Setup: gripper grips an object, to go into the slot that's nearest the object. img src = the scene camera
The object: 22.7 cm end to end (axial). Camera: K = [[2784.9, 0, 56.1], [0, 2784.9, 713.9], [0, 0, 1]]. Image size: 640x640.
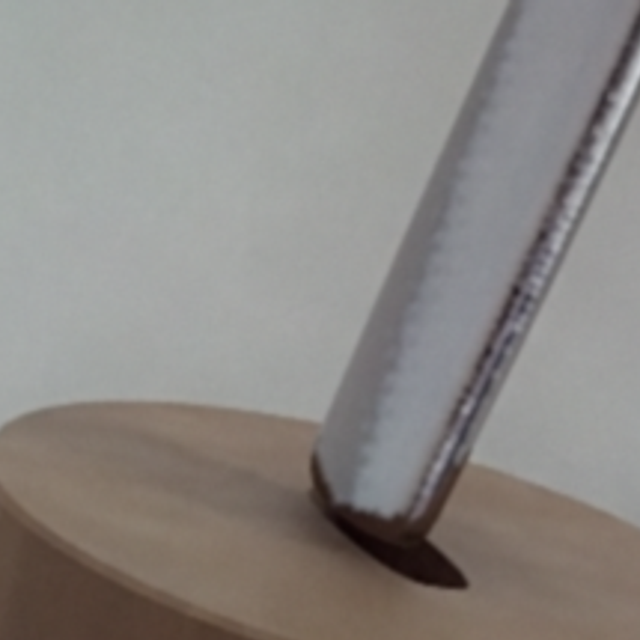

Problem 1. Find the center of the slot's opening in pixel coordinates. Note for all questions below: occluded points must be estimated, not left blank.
(385, 536)
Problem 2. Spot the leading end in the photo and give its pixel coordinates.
(357, 515)
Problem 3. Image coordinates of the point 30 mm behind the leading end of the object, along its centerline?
(522, 153)
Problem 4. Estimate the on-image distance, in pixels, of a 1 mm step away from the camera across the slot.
3.4
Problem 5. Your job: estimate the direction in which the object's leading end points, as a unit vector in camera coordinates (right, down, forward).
[-0.38, 0.88, 0.29]
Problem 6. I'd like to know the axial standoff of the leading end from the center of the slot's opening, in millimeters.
2 mm
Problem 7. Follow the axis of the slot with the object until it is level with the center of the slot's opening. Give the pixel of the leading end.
(352, 534)
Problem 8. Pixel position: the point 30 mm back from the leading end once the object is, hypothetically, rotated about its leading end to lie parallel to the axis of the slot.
(462, 136)
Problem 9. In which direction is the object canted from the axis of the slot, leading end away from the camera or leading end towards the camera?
towards
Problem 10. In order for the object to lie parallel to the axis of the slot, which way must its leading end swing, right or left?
right
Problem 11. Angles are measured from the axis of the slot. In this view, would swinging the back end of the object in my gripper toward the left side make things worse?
No
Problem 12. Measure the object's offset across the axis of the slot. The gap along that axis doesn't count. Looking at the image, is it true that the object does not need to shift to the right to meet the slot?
No
